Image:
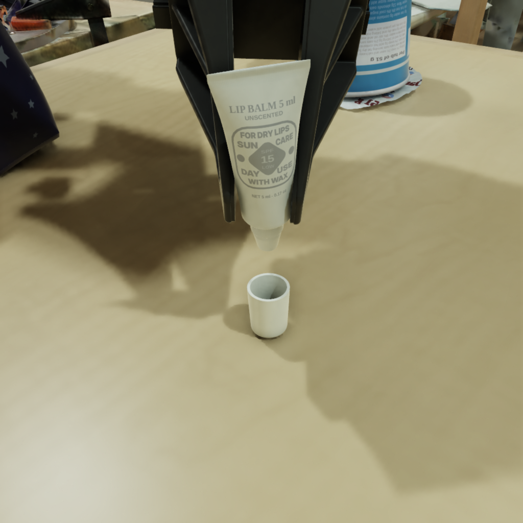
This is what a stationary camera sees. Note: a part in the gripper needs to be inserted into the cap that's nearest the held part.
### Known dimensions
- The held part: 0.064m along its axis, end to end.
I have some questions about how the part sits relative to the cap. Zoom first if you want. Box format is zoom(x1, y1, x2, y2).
zoom(180, 170, 410, 400)
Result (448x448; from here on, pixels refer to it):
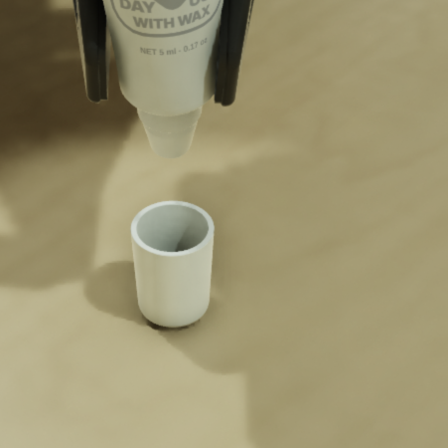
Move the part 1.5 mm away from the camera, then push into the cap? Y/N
No. That move goes the wrong way. Swing the part's top 12 degrees away from the camera, pivoting on its bottom. Shift the part 1.5 mm towards the camera. Then slide it straight in.
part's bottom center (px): (170, 145)
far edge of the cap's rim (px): (171, 204)
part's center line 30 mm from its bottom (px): (165, 11)
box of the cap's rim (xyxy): [136, 204, 207, 251]
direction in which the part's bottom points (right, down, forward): [0.04, 0.63, 0.78]
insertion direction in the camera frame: [0.03, 0.78, 0.62]
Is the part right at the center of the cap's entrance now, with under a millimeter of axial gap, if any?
no
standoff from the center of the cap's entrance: 17.2 mm
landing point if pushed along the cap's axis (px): (173, 221)
